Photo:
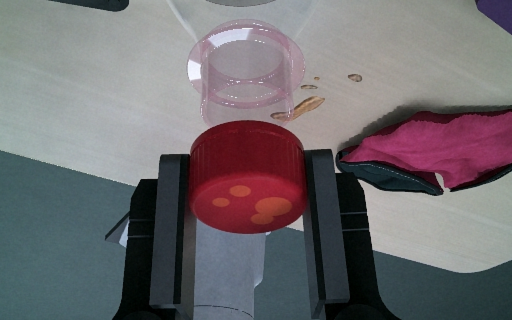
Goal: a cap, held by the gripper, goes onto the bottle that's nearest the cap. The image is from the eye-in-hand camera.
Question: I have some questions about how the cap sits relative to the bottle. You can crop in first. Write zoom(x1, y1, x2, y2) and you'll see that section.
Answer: zoom(160, 10, 390, 240)
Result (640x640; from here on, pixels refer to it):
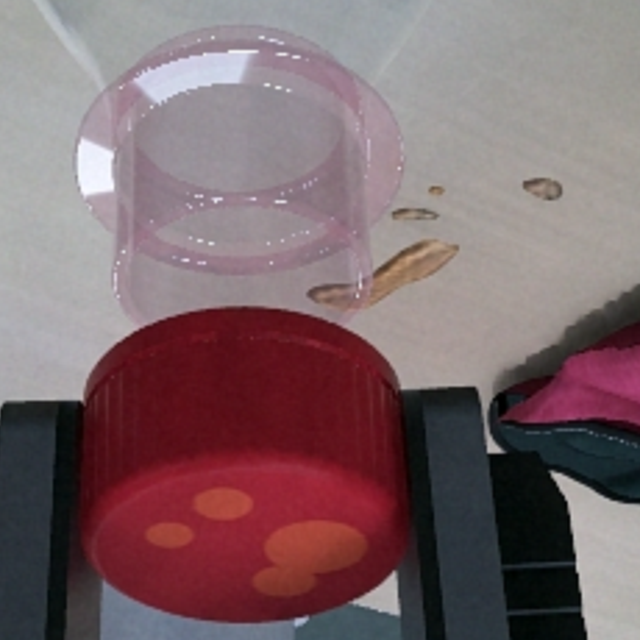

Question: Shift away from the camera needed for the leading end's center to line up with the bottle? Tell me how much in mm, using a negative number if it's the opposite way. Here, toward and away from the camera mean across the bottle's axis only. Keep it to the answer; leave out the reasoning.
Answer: -3.3

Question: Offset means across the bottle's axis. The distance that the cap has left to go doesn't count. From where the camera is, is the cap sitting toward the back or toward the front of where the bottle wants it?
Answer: back

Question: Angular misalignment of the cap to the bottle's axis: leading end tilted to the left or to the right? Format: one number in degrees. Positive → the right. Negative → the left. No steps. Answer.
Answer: 0

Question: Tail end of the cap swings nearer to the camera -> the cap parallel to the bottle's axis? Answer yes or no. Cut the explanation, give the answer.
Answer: no

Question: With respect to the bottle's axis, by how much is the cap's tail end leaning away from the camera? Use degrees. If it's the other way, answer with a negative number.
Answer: -2
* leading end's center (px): [243, 405]
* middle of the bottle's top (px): [243, 286]
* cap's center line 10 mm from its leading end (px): [243, 497]
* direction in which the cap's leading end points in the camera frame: [-0.01, -0.82, 0.57]
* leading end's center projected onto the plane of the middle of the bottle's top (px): [242, 306]
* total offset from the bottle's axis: 3.3 mm
